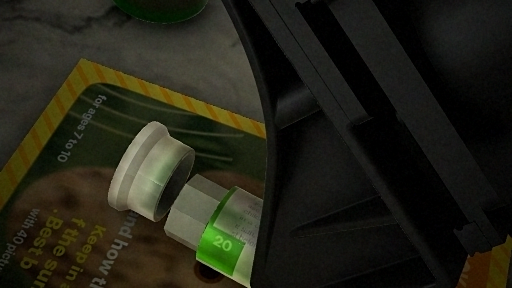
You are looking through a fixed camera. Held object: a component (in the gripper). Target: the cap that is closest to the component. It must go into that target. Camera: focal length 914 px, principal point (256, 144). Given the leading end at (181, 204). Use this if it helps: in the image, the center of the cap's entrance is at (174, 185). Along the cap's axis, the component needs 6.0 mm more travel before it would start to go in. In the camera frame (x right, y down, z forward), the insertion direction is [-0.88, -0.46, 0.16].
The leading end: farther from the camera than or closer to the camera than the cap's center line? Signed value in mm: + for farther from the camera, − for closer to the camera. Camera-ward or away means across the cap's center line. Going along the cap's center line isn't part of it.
-3.3

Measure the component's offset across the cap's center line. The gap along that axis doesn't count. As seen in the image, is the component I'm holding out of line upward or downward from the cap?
downward

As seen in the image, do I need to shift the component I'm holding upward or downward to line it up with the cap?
upward
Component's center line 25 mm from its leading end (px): (244, 238)
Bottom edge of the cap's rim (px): (157, 217)
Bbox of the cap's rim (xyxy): [156, 153, 193, 217]
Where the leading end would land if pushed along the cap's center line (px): (166, 196)
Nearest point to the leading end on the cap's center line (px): (189, 193)
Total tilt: 1°
